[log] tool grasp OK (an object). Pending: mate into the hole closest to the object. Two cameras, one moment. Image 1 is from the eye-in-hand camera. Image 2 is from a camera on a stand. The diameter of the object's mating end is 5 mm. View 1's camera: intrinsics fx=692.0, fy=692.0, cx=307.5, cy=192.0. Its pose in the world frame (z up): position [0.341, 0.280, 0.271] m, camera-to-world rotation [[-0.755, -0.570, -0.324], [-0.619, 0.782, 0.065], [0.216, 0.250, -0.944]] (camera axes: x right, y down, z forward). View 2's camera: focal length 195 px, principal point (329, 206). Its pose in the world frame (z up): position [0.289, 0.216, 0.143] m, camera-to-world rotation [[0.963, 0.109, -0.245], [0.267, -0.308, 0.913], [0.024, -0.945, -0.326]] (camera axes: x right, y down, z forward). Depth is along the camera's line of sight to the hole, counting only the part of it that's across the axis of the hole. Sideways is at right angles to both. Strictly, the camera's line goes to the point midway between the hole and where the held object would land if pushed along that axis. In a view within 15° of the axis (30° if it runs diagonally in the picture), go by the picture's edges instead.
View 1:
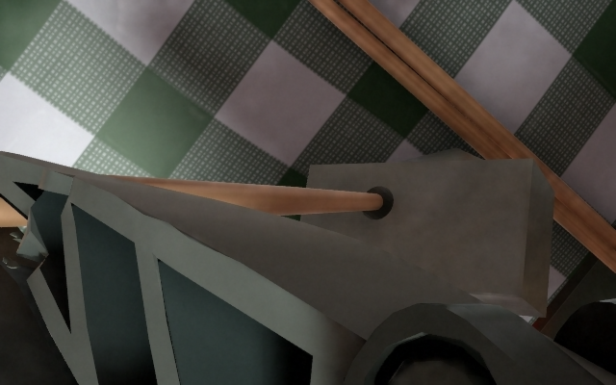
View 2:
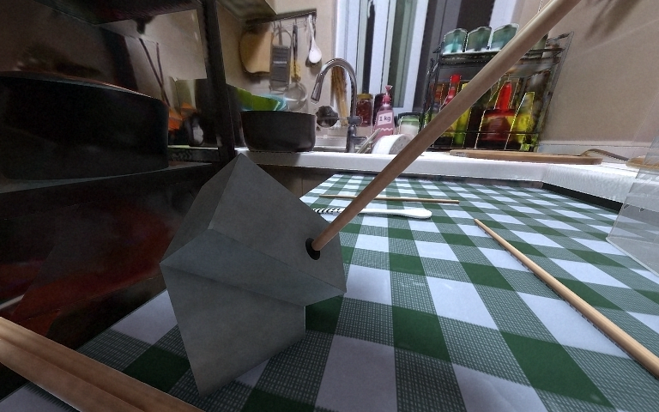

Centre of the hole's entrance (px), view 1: (377, 202)
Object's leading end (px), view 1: (376, 201)
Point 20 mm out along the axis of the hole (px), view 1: (343, 177)
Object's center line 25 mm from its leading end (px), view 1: (339, 201)
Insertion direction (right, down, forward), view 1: [0.50, 0.33, 0.80]
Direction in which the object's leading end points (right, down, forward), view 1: [0.44, 0.02, 0.90]
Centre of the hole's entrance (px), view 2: (313, 248)
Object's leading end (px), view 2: (314, 247)
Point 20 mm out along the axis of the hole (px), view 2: (354, 229)
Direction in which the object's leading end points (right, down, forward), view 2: [-0.68, 0.70, 0.22]
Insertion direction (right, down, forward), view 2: [-0.81, 0.45, 0.39]
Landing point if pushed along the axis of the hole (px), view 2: (312, 248)
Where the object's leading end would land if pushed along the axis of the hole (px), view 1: (377, 202)
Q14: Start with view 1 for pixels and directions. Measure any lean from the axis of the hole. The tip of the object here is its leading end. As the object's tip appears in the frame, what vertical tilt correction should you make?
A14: Tip tilted down
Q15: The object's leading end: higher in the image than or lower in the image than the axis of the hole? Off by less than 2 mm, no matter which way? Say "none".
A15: none
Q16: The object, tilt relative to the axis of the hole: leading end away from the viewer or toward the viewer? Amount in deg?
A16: 15 degrees away
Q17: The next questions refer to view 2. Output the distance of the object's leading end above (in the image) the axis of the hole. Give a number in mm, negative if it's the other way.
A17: 0.1
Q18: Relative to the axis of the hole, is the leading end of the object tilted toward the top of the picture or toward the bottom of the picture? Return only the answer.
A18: Down
